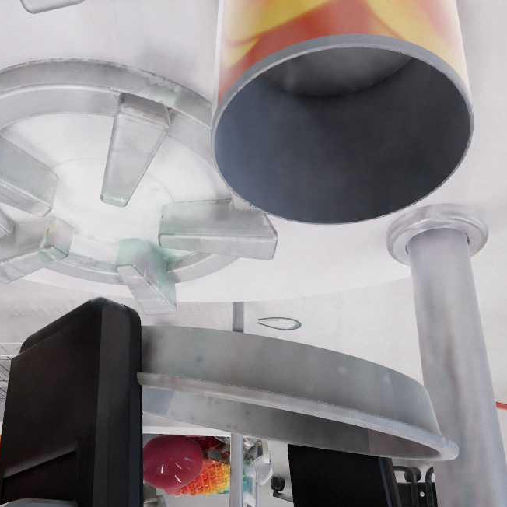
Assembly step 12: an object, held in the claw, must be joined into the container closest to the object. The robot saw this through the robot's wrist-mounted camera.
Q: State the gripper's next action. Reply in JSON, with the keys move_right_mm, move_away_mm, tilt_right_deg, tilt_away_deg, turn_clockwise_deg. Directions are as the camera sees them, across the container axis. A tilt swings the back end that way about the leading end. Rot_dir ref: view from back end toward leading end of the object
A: {"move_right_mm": 15.8, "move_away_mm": 15.3, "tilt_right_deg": 9, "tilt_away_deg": -11, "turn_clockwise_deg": 0}
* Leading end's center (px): (261, 371)
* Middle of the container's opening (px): (337, 151)
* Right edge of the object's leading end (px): (428, 398)
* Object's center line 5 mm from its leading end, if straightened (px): (260, 398)
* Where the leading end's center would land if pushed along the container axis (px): (269, 107)
